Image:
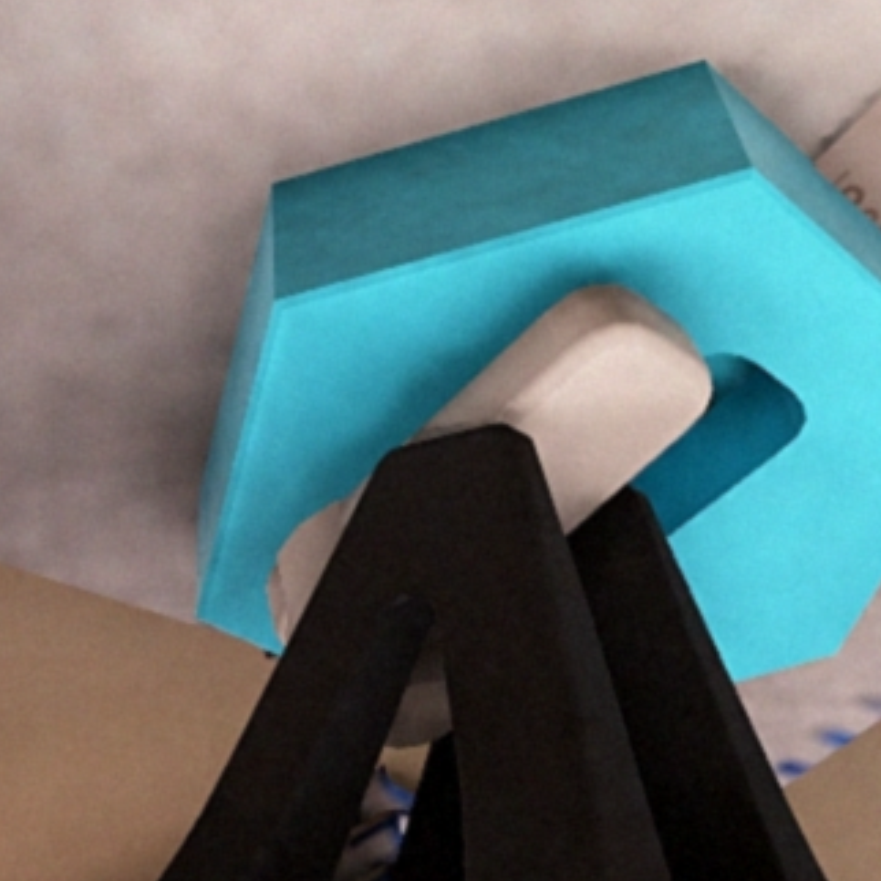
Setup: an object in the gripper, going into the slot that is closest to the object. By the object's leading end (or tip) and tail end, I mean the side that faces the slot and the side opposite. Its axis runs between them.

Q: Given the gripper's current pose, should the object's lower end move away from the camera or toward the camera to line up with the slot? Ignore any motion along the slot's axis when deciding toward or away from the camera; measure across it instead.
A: Away

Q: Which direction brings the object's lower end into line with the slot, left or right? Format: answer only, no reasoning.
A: Right

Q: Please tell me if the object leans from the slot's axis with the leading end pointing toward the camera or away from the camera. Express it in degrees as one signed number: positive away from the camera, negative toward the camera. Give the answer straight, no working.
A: -1

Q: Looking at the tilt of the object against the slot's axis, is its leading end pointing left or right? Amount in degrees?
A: Left, 8°
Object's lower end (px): (471,459)
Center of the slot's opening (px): (600,508)
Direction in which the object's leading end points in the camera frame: [-0.31, -0.60, 0.74]
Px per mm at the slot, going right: 9.6
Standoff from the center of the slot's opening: 5.8 mm
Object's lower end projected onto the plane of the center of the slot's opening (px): (464,415)
